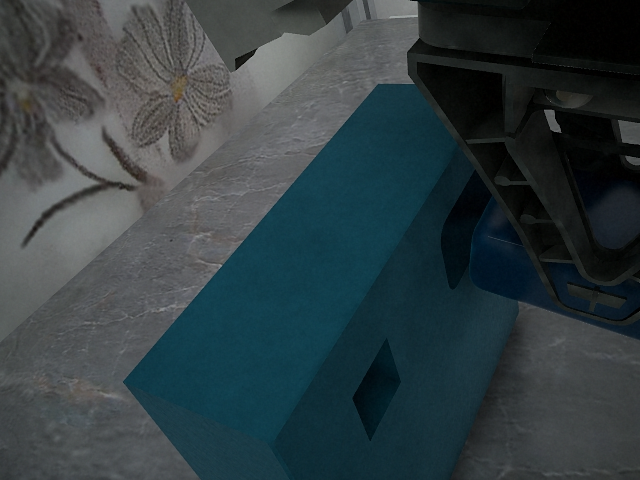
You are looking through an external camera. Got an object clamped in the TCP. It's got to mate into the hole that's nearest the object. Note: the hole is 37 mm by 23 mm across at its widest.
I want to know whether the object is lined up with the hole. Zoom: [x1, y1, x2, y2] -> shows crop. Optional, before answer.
[340, 60, 610, 330]
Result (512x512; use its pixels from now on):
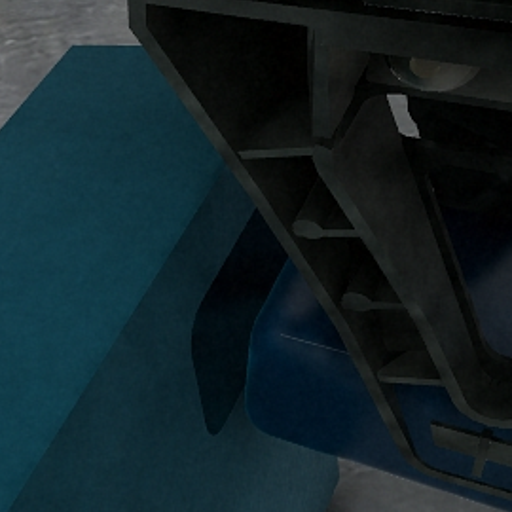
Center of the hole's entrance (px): [247, 304]
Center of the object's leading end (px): [281, 297]
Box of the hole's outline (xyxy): [186, 163, 295, 450]
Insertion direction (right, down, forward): [-0.83, -0.15, 0.54]
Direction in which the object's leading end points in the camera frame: [-0.87, -0.28, 0.41]
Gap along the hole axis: 5.0 mm
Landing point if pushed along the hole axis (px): [246, 293]
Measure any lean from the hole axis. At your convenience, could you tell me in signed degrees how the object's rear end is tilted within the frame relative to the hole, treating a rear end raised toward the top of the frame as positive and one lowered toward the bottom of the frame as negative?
-8°
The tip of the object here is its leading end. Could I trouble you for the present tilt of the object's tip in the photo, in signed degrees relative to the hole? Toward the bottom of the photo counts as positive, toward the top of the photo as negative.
-8°
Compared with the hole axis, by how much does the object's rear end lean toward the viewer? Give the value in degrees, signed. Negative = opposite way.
-8
